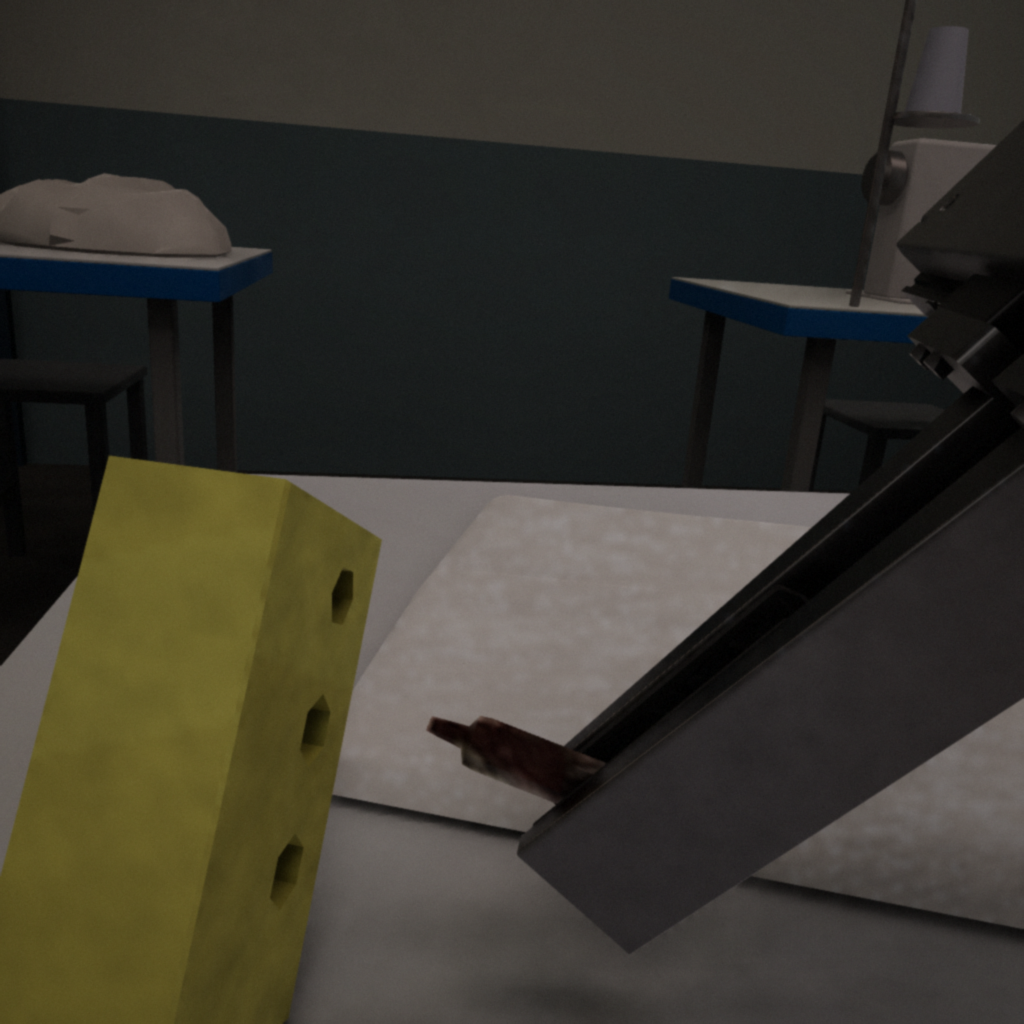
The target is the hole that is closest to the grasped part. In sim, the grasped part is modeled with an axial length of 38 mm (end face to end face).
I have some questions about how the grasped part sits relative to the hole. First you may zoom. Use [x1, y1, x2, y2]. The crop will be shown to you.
[220, 410, 630, 820]
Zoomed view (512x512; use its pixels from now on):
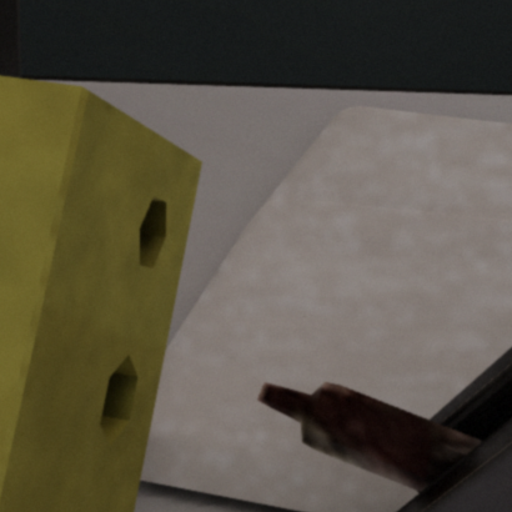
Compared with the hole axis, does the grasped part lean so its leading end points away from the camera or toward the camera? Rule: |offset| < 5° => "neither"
Toward
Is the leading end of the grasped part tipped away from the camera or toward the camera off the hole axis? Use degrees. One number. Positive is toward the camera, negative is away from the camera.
10
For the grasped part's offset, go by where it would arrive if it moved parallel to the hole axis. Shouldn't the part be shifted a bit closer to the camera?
Yes
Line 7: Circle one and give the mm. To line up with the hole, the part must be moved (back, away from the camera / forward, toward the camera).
Forward, toward the camera, 2 mm
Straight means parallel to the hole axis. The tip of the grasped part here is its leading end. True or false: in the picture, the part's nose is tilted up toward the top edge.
True
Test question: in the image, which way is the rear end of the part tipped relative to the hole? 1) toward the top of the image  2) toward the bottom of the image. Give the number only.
2
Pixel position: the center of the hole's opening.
[119, 399]
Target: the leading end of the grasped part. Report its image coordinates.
[260, 391]
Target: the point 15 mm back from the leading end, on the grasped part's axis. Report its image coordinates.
[373, 435]
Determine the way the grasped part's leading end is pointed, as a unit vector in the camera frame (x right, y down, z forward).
[-0.93, -0.35, 0.05]
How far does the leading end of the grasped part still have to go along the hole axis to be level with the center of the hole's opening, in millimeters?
17 mm
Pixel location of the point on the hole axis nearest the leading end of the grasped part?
[249, 423]
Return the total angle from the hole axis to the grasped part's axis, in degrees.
15
